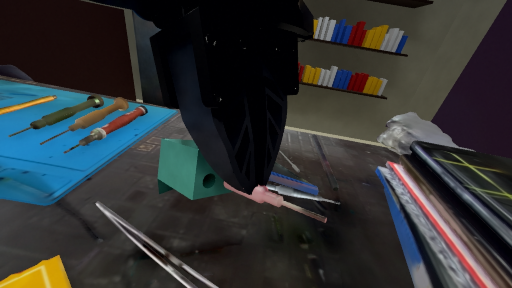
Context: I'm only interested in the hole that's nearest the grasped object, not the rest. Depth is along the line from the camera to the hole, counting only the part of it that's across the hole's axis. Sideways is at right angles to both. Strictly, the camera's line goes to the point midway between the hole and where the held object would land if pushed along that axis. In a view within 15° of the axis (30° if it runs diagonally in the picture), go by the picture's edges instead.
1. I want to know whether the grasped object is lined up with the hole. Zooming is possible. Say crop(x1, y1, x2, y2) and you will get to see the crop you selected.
crop(190, 130, 290, 230)
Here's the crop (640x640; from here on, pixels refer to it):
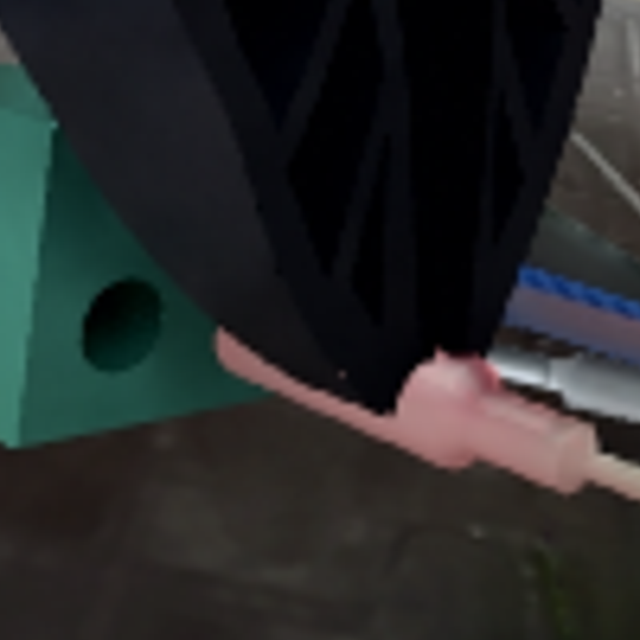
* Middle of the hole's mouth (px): [123, 325]
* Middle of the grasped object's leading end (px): [252, 327]
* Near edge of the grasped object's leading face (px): [222, 312]
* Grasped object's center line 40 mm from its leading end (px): [573, 457]
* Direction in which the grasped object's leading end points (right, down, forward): [-0.76, -0.15, 0.63]
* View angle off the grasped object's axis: 47°
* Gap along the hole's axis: 17.3 mm
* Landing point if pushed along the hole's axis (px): [153, 286]
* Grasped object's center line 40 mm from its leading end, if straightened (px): [566, 456]
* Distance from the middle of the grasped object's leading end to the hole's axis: 5.5 mm
